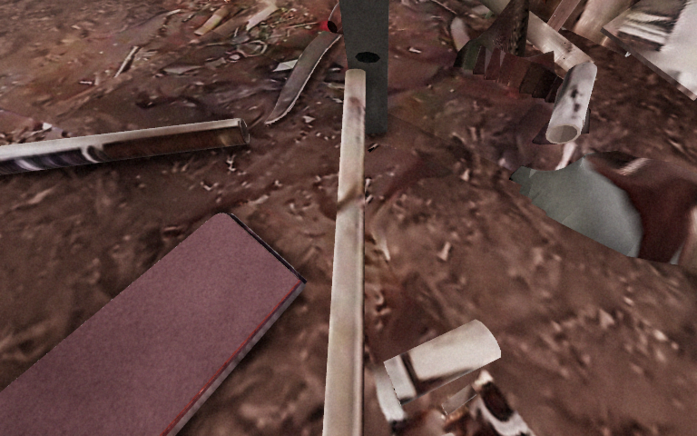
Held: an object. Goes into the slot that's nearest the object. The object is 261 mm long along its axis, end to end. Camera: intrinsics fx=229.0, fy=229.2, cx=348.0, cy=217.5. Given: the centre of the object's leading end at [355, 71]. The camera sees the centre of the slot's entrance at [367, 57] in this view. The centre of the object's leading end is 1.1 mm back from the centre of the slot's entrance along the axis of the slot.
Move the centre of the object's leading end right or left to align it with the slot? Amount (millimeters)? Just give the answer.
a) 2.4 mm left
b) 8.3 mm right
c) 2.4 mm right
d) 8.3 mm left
b
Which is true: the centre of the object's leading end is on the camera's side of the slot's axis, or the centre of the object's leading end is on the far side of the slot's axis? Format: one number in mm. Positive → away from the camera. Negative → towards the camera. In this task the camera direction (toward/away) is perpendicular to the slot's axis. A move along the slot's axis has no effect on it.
8.5
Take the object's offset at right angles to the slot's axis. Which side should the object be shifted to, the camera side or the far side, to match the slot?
The camera side, 8.5 mm.
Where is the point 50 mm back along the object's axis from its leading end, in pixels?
[353, 122]
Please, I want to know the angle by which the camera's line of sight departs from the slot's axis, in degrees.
28.9 degrees
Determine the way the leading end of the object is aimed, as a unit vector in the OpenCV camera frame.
[0.03, -0.90, 0.44]
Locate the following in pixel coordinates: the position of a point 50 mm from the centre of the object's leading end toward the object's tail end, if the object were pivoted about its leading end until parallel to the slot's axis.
[354, 121]
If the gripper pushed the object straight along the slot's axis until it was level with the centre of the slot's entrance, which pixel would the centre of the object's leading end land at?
[355, 70]
